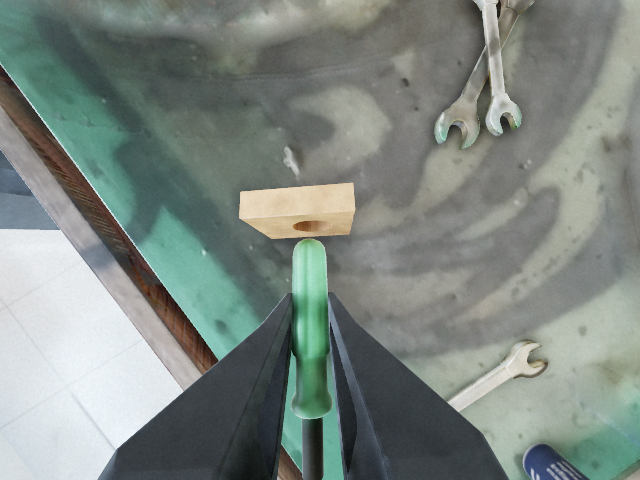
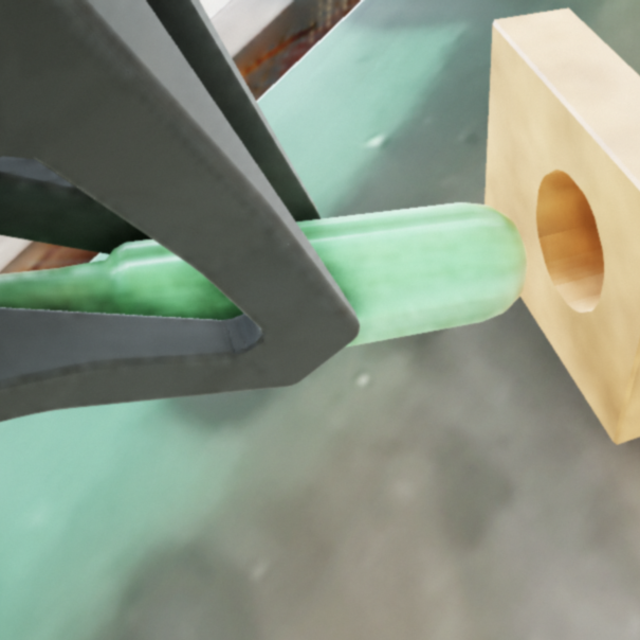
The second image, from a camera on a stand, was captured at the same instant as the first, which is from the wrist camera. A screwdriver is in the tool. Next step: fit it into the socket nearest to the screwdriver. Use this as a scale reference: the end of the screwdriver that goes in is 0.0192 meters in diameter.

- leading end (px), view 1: (309, 240)
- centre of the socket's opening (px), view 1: (312, 226)
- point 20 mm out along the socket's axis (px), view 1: (313, 259)
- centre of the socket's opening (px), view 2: (567, 242)
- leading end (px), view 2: (518, 255)
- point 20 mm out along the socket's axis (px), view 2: (454, 271)
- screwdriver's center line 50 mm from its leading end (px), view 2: (202, 303)
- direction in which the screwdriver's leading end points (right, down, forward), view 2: [0.90, -0.18, 0.39]
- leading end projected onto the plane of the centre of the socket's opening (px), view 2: (559, 245)
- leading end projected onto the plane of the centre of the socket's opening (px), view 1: (309, 227)

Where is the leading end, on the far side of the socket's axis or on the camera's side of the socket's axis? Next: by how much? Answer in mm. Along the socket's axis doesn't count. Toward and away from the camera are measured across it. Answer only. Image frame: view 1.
far side, 3 mm

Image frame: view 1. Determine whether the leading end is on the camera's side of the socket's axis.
no

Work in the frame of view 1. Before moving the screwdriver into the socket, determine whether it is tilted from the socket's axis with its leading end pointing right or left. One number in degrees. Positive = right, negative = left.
1

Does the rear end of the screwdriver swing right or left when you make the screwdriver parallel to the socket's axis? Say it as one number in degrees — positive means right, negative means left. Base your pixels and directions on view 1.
1

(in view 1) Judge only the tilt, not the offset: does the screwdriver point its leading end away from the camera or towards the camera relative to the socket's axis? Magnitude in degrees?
away, 7°

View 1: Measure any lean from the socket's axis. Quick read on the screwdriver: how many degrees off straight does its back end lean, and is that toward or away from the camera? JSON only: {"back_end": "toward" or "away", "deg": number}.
{"back_end": "toward", "deg": 7}

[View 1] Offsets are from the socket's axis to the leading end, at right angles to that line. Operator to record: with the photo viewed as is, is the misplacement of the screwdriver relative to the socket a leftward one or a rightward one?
Leftward

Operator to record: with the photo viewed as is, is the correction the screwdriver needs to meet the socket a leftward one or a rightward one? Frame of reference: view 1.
Rightward

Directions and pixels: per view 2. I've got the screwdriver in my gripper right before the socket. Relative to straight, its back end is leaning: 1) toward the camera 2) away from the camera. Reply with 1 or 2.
1

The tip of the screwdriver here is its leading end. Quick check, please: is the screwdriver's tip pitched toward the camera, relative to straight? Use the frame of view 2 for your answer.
No

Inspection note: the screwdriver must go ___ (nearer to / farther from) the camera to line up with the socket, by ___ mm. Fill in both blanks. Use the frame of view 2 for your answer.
Nearer to, 3 mm
